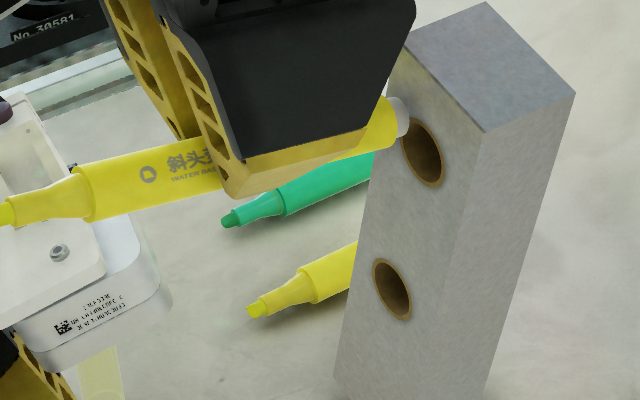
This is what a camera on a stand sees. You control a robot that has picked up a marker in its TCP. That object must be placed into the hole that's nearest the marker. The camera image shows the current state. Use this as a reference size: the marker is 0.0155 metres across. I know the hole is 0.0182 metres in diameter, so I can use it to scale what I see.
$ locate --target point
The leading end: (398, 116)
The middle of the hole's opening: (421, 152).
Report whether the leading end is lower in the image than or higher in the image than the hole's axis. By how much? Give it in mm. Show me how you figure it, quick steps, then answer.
Leading end at (398, 116), hole at (421, 152)
Gap along the axis ≈ 2.1 mm
Pushed straight in, it lands at (404, 113)
Its miss has a component of 42.6 px toward the top of the picture
Scale that way ≈ 3.55 px/mm
Offset = 42.6 / 3.55 = 12.0 mm
Answer: 12.0 mm higher
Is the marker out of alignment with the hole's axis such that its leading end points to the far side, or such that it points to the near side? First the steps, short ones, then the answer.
If it were straight, the marker would be seen about 61° from end-on
It's seen about 58° from end-on
Its rear end leans 61 - 58 = 3° to the near side, so its leading end points to the far side
Answer: far side
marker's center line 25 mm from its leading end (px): (323, 134)
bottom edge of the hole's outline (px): (434, 182)
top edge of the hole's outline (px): (408, 123)
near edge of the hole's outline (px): (436, 146)
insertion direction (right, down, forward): [0.83, -0.37, 0.43]
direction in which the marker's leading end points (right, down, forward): [0.84, -0.23, 0.49]
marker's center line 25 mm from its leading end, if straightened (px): (325, 147)
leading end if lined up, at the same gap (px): (415, 155)
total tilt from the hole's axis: 9°
